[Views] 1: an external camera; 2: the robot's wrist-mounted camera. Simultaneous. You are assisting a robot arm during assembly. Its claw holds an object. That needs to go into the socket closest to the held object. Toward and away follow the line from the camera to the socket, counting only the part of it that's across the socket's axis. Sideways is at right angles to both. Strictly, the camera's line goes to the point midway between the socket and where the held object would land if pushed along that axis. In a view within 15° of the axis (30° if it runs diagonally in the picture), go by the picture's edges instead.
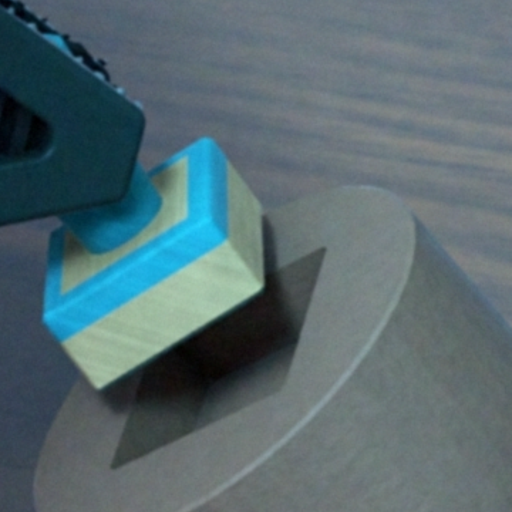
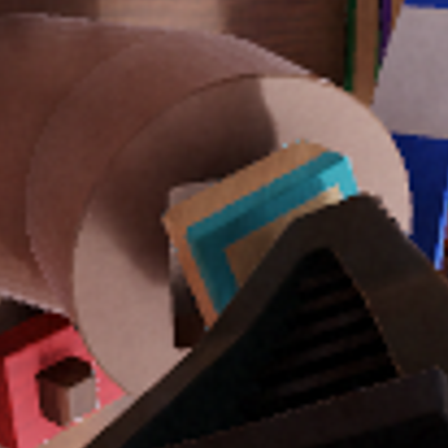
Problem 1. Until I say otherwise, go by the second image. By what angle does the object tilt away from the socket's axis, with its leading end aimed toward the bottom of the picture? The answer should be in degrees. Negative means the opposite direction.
+5
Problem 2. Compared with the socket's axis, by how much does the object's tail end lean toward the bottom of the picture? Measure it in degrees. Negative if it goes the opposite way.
-5
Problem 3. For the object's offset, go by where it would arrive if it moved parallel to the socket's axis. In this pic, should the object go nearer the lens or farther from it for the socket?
Farther
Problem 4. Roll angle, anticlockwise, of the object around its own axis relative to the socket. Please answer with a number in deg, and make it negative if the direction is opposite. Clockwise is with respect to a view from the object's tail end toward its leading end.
+18
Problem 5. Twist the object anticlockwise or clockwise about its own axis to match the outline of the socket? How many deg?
18° clockwise
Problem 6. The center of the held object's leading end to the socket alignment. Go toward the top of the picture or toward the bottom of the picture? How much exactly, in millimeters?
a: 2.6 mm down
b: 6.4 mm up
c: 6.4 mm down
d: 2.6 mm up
a
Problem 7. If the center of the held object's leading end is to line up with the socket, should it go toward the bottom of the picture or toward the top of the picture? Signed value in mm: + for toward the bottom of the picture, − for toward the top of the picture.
+2.6
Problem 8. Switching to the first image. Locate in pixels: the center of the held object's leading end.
[182, 300]
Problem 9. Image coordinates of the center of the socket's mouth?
[219, 357]
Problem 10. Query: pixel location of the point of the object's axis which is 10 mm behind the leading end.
[146, 252]
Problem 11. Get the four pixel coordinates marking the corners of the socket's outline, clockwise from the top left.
[158, 328], [328, 244], [283, 389], [108, 472]
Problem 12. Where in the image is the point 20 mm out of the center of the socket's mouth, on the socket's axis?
[138, 269]
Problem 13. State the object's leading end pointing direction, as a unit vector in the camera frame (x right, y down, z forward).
[0.55, 0.75, 0.38]
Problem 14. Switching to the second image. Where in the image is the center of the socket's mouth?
[253, 257]
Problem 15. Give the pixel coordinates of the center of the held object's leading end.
[259, 244]
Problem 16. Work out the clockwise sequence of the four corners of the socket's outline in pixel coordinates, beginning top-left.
[167, 187], [334, 162], [328, 316], [173, 352]
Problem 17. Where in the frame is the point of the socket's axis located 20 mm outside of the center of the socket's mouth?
[300, 301]
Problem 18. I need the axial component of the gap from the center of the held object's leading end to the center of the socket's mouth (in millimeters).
8.2
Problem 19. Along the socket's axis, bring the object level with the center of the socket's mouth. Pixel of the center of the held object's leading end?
[240, 227]
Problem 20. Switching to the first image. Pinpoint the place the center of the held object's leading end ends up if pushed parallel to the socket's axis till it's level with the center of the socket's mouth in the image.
[215, 335]
